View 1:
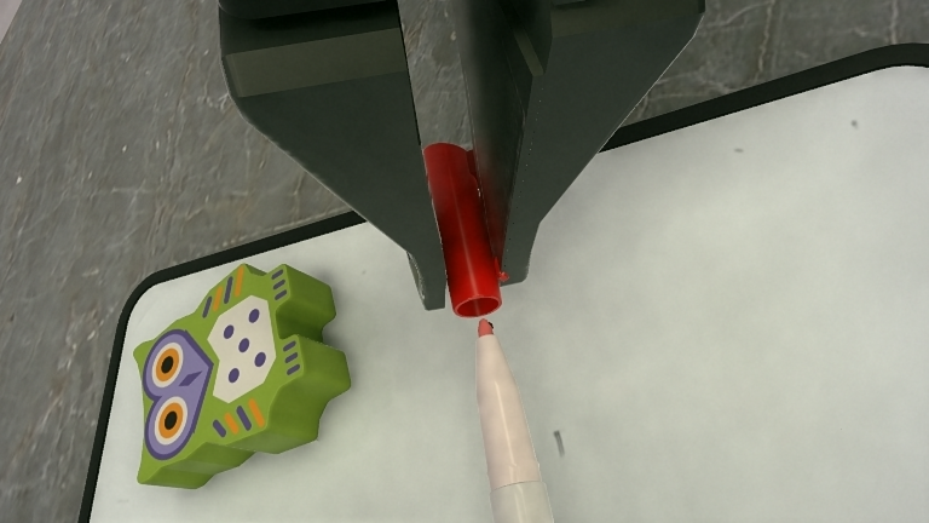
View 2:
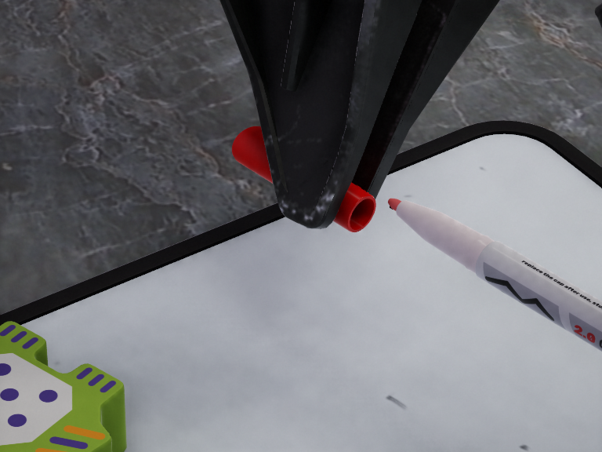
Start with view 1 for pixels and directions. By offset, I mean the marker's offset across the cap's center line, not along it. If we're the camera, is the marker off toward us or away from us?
toward us
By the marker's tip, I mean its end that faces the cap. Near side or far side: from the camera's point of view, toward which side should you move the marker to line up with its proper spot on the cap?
Far side
